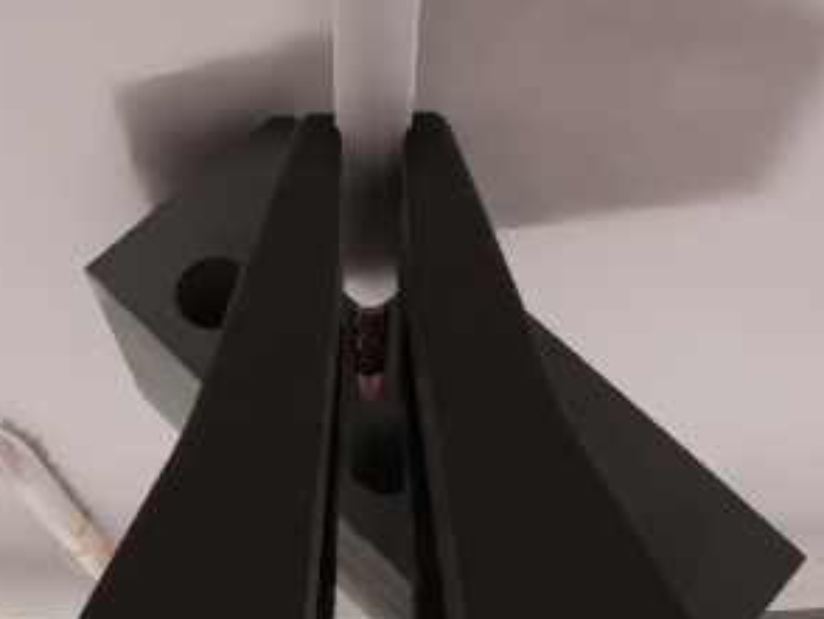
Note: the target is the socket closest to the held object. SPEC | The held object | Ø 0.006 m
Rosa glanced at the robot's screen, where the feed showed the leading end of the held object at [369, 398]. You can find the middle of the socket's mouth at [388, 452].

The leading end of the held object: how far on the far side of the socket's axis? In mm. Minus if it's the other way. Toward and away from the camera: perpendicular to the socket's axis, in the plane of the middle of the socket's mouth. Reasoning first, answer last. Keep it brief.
Leading end at [369, 398], socket at [388, 452]
Gap along the axis ≈ 12.1 mm
Pushed straight in, it lands at [367, 436]
Its miss has a component of 15.0 px to the far side
Scale that way ≈ 7.79 px/mm
Offset = 15.0 / 7.79 = 1.9 mm
So: 1.9
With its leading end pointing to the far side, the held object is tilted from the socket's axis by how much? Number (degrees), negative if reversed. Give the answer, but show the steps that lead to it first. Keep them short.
If it were straight, the held object would be seen about 22° from end-on
It's seen about 29° from end-on
Its rear end leans 29 - 22 = 7° to the far side, so its leading end points to the near side
So: -7
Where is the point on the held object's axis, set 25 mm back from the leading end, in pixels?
[370, 266]
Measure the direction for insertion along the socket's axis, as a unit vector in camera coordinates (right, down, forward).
[-0.06, 0.36, 0.93]
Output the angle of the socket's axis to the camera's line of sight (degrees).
19
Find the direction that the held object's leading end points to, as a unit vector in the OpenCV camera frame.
[-0.05, 0.46, 0.88]
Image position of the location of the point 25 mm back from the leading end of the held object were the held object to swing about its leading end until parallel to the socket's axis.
[372, 293]
